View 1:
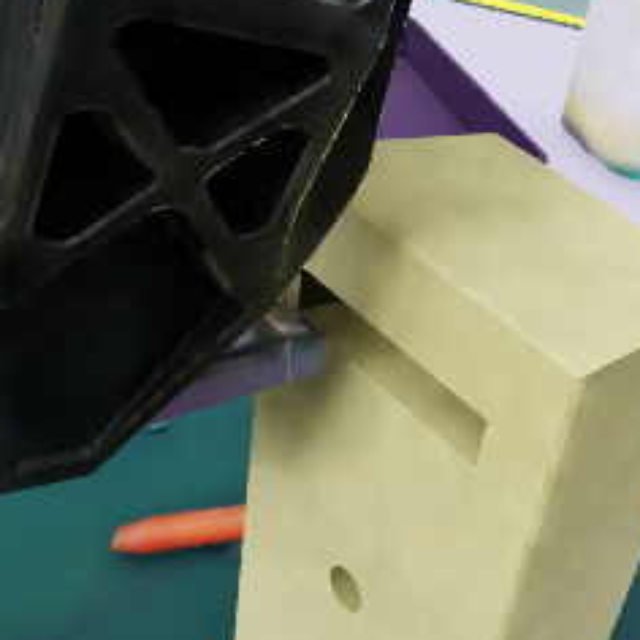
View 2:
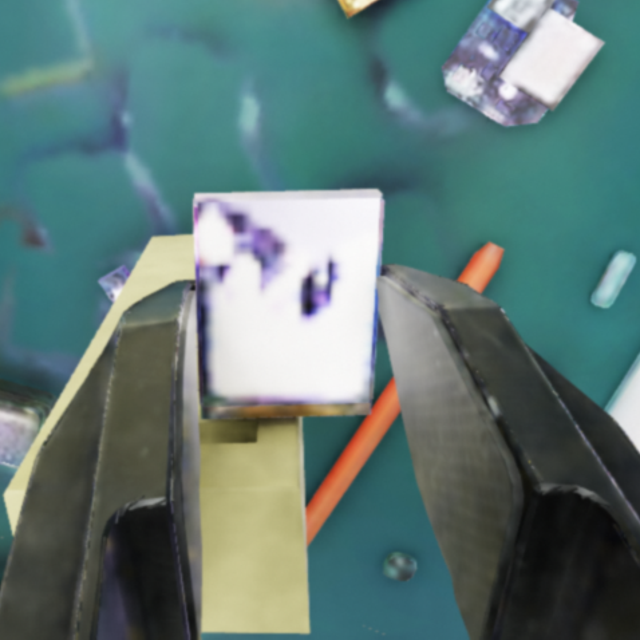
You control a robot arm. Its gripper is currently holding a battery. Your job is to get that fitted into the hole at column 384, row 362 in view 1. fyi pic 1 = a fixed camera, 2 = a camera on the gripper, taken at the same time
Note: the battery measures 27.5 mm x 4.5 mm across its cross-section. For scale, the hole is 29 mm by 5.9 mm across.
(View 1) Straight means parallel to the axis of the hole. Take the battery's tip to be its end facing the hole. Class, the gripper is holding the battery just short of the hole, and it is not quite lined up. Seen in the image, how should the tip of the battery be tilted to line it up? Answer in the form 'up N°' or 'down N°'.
up 2°

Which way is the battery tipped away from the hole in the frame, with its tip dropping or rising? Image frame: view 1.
dropping

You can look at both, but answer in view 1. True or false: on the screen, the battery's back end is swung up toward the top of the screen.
True

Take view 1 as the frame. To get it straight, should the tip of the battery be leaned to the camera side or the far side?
Lean it 4° to the far side.

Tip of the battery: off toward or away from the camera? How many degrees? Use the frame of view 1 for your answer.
Toward, 4°

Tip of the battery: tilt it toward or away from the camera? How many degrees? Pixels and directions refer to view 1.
Away, 4°

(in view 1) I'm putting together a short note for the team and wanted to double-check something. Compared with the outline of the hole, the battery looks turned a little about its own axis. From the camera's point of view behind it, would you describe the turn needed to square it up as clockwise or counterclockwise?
Clockwise

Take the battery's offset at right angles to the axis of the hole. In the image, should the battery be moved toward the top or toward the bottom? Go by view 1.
Bottom

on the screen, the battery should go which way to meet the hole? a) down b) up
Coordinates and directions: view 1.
a

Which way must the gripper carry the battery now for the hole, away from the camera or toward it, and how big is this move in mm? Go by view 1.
Toward the camera, 16.2 mm.
